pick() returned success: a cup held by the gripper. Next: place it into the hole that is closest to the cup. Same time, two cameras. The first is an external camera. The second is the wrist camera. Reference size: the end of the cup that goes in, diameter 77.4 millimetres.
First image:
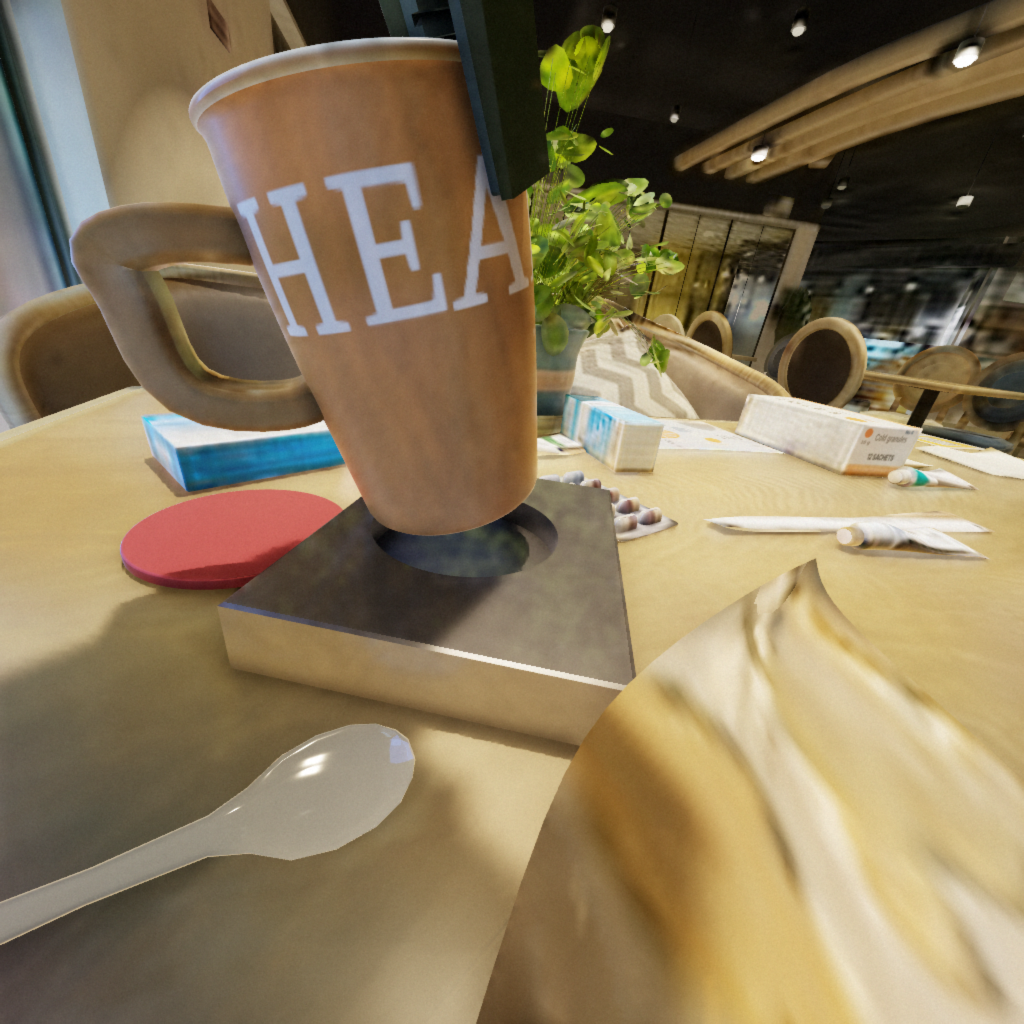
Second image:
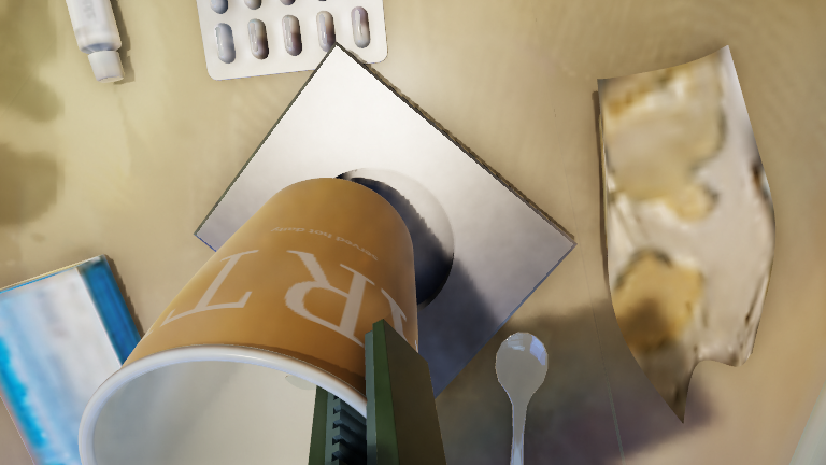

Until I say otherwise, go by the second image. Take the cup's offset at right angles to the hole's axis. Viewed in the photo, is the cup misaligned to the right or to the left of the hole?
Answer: Left
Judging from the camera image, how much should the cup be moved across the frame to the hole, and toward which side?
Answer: 17.7 mm toward the right
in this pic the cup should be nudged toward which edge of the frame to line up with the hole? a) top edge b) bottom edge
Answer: b
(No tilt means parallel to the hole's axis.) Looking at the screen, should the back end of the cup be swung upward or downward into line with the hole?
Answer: upward
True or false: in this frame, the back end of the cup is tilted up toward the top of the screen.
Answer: False
